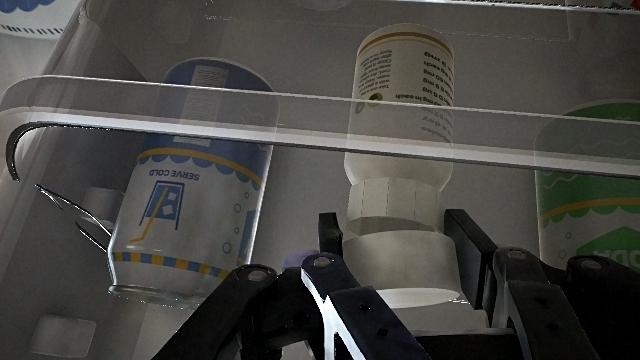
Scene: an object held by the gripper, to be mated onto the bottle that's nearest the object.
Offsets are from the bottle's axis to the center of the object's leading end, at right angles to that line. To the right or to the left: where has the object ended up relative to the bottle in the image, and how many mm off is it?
To the right, 0.7 mm
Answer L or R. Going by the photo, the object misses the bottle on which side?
R
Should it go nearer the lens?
No
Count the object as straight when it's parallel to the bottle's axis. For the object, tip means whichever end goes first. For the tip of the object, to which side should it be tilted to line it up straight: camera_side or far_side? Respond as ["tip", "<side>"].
["tip", "camera_side"]
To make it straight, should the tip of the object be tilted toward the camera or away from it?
The tip should be tilted 2° toward the camera.
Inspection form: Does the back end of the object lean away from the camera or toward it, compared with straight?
The back end leans 2° toward the camera.
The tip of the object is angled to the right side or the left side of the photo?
It is angled to the left side.
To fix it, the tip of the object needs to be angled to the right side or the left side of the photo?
It needs to be angled to the right side.
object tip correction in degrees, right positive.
10
